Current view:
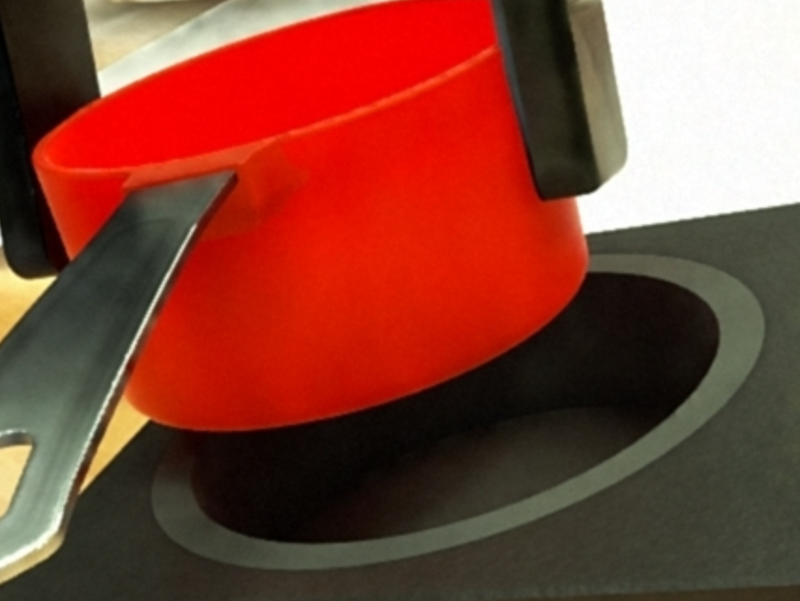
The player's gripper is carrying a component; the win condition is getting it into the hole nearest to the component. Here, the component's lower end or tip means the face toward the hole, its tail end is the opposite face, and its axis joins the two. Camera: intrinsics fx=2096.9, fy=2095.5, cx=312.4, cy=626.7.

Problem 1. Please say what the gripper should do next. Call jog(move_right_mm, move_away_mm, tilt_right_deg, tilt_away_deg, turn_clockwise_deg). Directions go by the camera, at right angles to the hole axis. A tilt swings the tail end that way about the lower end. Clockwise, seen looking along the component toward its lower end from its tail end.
jog(8.2, -15.3, -2, -3, 0)
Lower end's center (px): (355, 331)
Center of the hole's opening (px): (448, 397)
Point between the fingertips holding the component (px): (322, 264)
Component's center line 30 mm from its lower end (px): (287, 99)
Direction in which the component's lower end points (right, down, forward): [0.28, 0.86, 0.43]
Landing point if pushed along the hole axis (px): (369, 373)
